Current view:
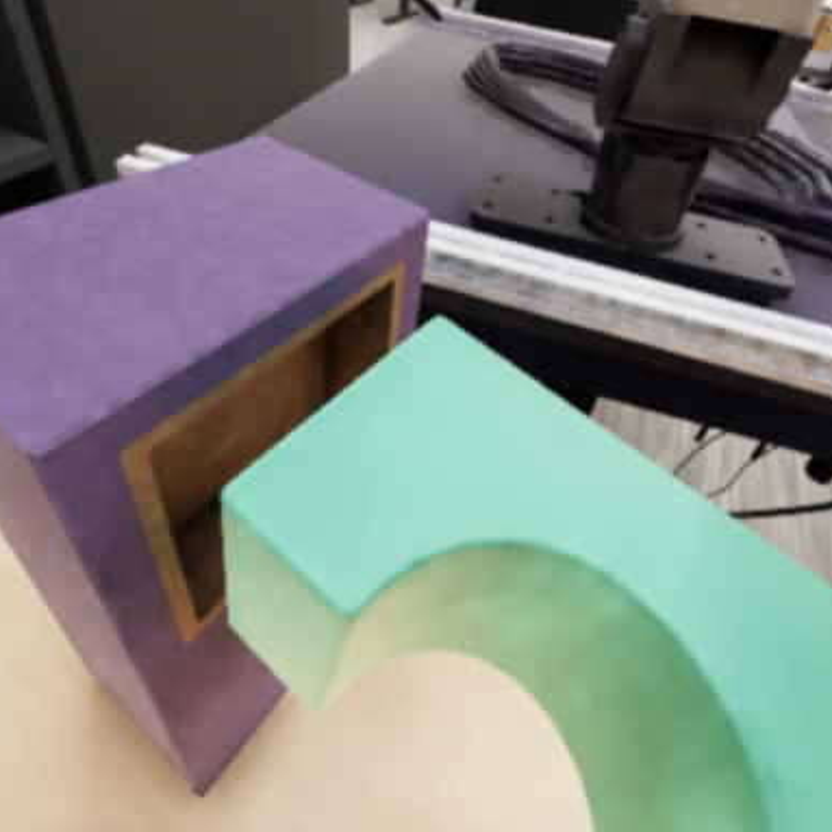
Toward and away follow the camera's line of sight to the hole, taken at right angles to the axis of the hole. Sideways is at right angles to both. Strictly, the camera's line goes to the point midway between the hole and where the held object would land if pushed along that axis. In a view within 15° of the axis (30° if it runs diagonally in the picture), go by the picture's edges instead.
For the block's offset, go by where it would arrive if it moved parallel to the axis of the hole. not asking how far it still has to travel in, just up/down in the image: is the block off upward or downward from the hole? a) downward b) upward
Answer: b
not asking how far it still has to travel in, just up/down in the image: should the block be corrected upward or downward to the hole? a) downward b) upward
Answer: a
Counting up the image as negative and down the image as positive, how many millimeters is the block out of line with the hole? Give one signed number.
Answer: -0.6 mm
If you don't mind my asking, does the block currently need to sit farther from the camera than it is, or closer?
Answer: farther
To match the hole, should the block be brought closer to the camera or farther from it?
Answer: Farther
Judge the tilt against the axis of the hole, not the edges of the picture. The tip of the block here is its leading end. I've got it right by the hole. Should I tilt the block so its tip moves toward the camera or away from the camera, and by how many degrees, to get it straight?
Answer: Tip away from the camera, 6°
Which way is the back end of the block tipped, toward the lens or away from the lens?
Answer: Away from the lens
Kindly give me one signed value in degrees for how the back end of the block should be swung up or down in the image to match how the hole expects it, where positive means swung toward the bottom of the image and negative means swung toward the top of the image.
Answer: -5°
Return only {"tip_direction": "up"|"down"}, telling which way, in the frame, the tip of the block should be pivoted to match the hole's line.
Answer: {"tip_direction": "down"}
